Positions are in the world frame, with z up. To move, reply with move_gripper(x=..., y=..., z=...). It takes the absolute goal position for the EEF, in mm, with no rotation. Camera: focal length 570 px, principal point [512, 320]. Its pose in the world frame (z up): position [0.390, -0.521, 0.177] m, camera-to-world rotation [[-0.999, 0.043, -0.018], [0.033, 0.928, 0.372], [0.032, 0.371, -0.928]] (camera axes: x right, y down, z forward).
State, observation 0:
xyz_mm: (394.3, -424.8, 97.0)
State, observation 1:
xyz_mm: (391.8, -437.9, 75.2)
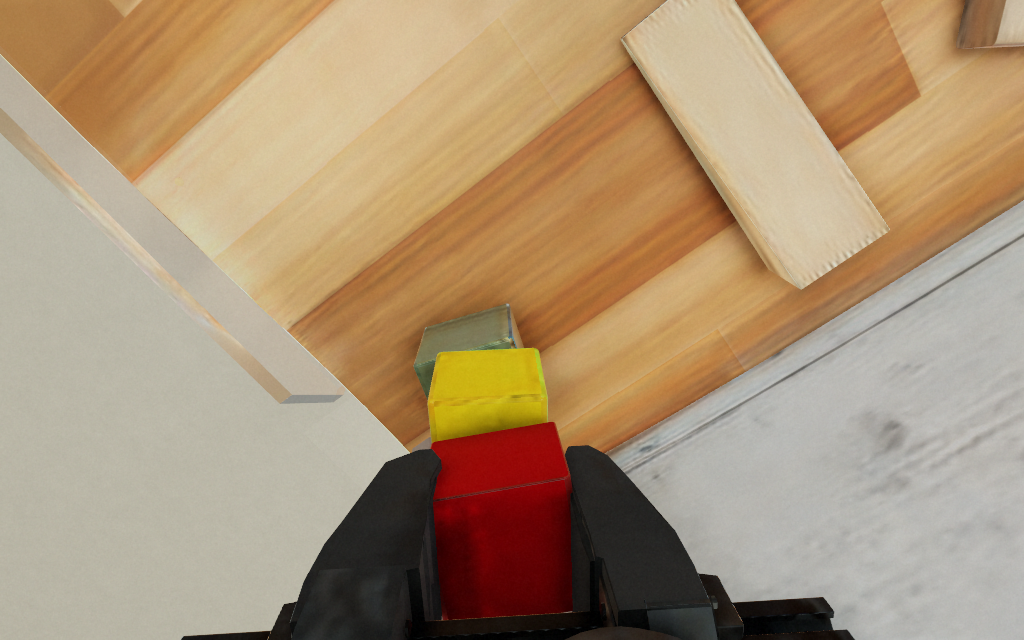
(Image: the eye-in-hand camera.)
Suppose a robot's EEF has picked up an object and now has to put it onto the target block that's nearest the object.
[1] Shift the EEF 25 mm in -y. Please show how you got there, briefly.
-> Now at (391.8, -437.9, 75.2)
Move by (0.0, -25.0, 0.0)
x: 391.8 + 0.0 = 391.8
y: -437.9 - 25.0 = -462.9
z: 75.2 + 0.0 = 75.2
So: move_gripper(x=391.8, y=-462.9, z=75.2)
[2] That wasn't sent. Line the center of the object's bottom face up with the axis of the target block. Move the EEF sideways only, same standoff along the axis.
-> move_gripper(x=394.6, y=-443.4, z=75.2)
